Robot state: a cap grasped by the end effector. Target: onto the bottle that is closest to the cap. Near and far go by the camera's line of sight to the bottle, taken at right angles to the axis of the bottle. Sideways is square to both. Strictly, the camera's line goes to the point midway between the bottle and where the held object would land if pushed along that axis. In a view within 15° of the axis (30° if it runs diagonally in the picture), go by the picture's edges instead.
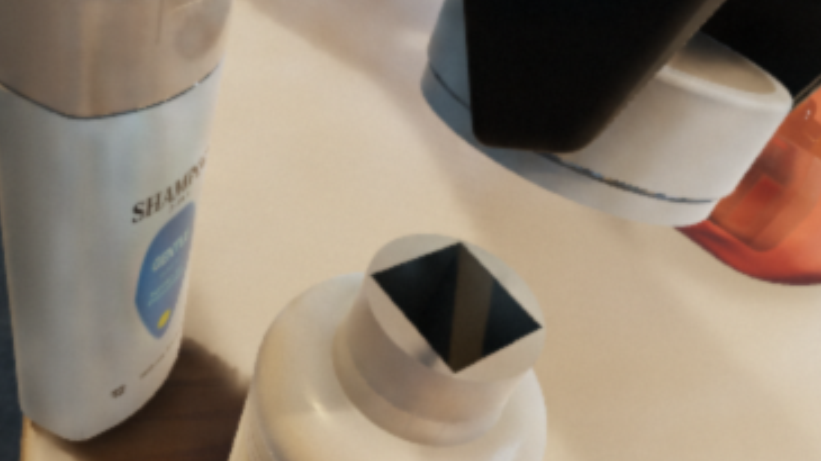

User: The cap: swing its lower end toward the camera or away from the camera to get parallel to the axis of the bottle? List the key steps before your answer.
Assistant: If it were straight, the cap would be seen about 64° from end-on
It's seen about 73° from end-on
Its back end leans 73 - 64 = 9° away from the camera, so its lower end points toward the camera
Final answer: away
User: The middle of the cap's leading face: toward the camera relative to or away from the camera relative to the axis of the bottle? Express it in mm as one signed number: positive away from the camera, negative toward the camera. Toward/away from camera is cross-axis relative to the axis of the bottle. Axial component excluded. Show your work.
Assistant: Lower end at (566, 135), bottle at (457, 301)
Gap along the axis ≈ 34.8 mm
Pushed straight on, it lands at (459, 314)
Its miss has a component of 10.6 px toward the camera
Scale that way ≈ 4.24 px/mm
Offset = 10.6 / 4.24 = 2.5 mm
Final answer: -2.5
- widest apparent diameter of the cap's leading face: 318 px
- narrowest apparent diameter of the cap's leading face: 97 px
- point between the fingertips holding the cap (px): (646, 137)
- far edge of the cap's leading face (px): (586, 101)
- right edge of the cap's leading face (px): (711, 205)
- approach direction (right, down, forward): [-0.31, 0.64, 0.70]
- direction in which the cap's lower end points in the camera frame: [-0.33, 0.76, 0.57]
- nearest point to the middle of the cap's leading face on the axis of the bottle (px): (562, 122)
